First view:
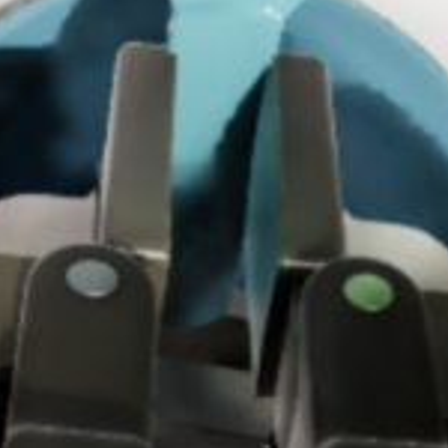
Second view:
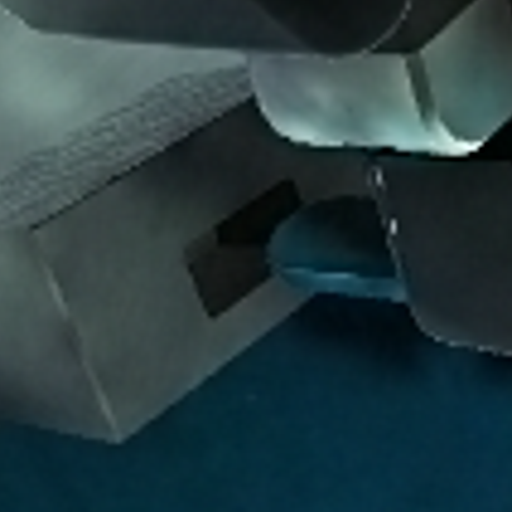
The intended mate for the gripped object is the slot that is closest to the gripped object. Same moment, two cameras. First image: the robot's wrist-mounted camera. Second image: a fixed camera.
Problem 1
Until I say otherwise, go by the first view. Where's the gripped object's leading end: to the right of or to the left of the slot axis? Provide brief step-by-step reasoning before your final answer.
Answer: Leading end at (180, 321), slot at (194, 335)
Gap along the axis ≈ 2.9 mm
Pushed straight in, it lands at (178, 333)
Its miss has a component of 15.5 px to the left
Scale that way ≈ 7.17 px/mm
Offset = 15.5 / 7.17 = 2.2 mm
Final answer: left

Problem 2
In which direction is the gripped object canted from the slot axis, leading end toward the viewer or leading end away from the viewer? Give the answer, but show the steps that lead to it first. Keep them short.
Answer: Leading end at (180, 321)
50 mm back along its center line: (222, 37)
If it were straight, that would be at (224, 66)
The difference has a component of 29.4 px away from the viewer
At about 6.05 px/mm, that's 29.4 / 6.05 = 4.9 mm
Its rear end leans asin(4.9 / 50) = 6° that way, so its leading end points toward the viewer
Final answer: toward

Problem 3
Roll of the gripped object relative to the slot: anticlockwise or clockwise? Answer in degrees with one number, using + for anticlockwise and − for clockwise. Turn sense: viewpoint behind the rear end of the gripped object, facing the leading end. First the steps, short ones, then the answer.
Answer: Across its leading end, its midline runs from (150, 320) to (210, 321)
Matched to the slot, that would run from (151, 315) to (210, 326)
So it's rolled about 11° anticlockwise
Final answer: 11
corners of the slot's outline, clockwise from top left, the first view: (133, 297), (264, 322), (256, 373), (121, 348)
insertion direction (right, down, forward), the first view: [-0.11, 0.77, 0.63]
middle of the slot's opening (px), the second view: (251, 246)
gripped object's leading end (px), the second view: (282, 236)
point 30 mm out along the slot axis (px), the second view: (463, 244)
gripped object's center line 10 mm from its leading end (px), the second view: (351, 243)
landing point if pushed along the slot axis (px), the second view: (264, 236)

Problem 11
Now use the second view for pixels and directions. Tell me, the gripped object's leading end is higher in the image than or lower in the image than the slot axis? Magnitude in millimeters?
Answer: 1.1 mm higher

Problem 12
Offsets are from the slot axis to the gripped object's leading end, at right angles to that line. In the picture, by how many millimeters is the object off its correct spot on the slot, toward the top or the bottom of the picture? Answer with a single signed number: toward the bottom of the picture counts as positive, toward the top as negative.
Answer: -1.1 mm
